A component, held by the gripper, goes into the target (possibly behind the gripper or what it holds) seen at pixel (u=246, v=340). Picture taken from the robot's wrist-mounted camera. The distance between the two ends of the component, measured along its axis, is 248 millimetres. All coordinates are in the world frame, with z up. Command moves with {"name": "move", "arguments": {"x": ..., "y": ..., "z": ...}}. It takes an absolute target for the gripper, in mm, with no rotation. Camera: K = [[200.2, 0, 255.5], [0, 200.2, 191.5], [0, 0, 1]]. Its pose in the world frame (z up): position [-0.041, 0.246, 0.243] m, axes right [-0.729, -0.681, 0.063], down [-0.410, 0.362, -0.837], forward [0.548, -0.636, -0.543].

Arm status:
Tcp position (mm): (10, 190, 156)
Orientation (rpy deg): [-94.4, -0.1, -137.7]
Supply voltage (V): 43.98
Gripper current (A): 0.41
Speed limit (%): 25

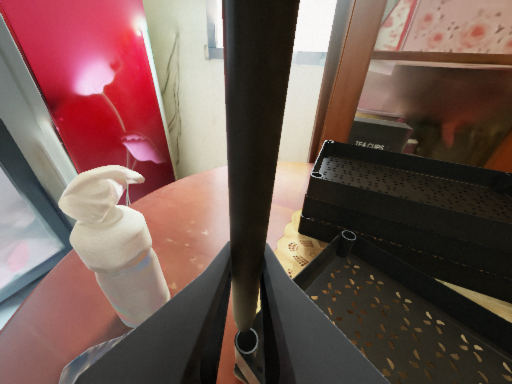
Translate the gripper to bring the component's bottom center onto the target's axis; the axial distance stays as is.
{"name": "move", "arguments": {"x": 1, "y": 195, "z": 156}}
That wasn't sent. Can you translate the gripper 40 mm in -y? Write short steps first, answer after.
Now at (10, 190, 156)
Move by (0, -40, 0)
x: 10 + 0 = 10
y: 190 - 40 = 150
z: 156 + 0 = 156
Answer: {"name": "move", "arguments": {"x": 10, "y": 150, "z": 156}}
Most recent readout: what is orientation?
[-94.4, -0.1, -137.7]
